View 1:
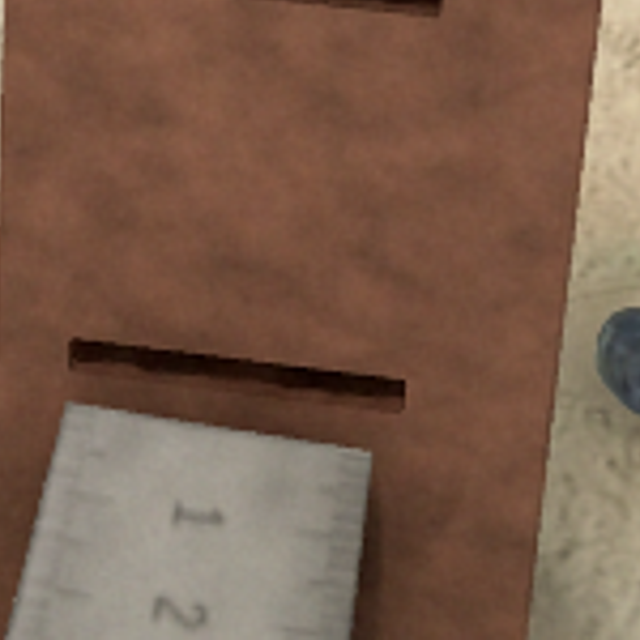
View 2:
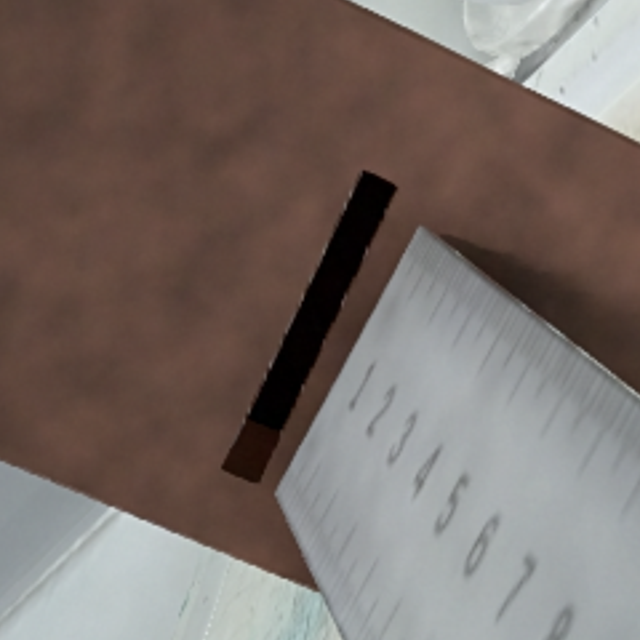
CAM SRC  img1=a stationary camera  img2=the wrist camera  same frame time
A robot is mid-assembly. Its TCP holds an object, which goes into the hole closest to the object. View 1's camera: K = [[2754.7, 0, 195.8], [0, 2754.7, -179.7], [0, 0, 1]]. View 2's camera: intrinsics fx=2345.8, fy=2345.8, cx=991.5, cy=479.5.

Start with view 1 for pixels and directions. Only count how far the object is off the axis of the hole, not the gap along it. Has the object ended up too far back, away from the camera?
Yes
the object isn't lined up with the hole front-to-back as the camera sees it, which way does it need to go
forward, toward the camera
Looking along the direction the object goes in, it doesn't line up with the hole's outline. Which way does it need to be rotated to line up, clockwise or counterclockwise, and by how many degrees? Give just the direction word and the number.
counterclockwise 3
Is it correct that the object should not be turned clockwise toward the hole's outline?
Yes
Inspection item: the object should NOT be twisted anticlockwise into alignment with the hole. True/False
False
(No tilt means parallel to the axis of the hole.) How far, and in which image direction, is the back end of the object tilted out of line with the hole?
2° to the right
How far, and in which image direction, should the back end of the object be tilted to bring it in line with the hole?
2° to the left
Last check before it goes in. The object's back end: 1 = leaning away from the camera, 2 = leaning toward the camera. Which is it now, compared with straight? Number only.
1
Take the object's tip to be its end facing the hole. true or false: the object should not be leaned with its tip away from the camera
false
